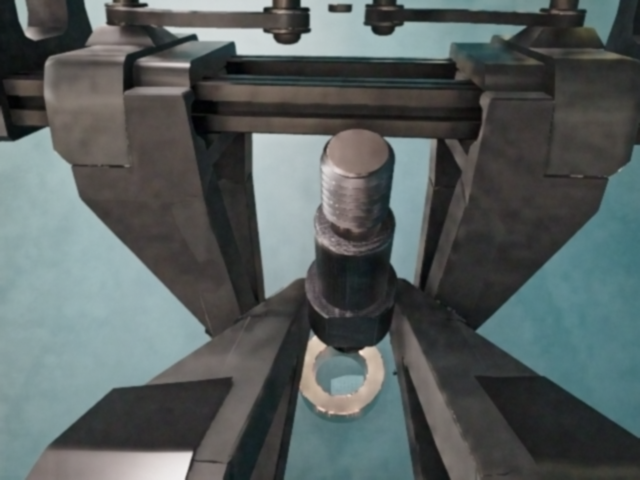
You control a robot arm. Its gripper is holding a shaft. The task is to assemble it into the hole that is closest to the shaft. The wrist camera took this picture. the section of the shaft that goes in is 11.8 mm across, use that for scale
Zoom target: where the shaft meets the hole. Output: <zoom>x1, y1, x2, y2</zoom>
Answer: <zoom>240, 250, 430, 440</zoom>
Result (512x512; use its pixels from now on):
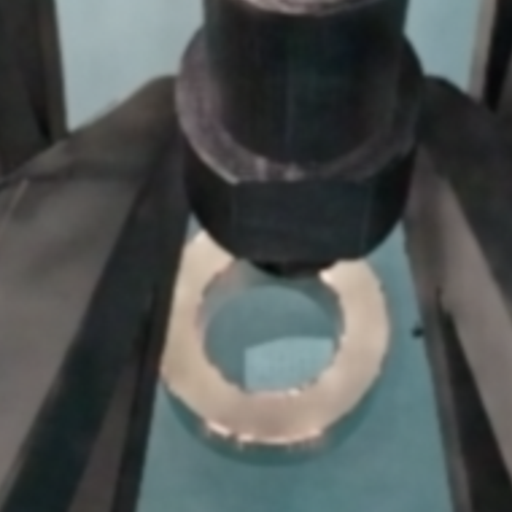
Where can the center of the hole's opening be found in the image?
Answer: (270, 321)
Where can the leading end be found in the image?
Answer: (291, 226)
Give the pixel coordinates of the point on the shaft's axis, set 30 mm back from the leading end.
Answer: (299, 60)
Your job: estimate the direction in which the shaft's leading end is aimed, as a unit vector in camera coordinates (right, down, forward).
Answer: [0.02, 0.57, 0.82]
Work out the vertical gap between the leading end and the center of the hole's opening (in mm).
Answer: 20.5 mm
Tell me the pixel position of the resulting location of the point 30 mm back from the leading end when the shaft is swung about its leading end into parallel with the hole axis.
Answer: (293, 74)
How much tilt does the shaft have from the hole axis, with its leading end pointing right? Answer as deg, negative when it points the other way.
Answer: -0.9
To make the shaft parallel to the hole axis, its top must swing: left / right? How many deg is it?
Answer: Left, 0.9°
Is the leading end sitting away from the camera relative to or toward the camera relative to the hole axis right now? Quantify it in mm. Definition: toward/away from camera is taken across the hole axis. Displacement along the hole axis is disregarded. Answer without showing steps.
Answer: Away, 2.2 mm
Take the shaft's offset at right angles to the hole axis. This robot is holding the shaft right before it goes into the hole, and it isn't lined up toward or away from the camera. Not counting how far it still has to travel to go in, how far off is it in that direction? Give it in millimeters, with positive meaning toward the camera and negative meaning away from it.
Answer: -2.2 mm
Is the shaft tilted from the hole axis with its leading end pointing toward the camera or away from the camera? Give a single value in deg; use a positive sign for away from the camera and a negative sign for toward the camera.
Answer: -2.3
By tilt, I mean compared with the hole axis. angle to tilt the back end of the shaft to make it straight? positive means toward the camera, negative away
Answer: +2.3°
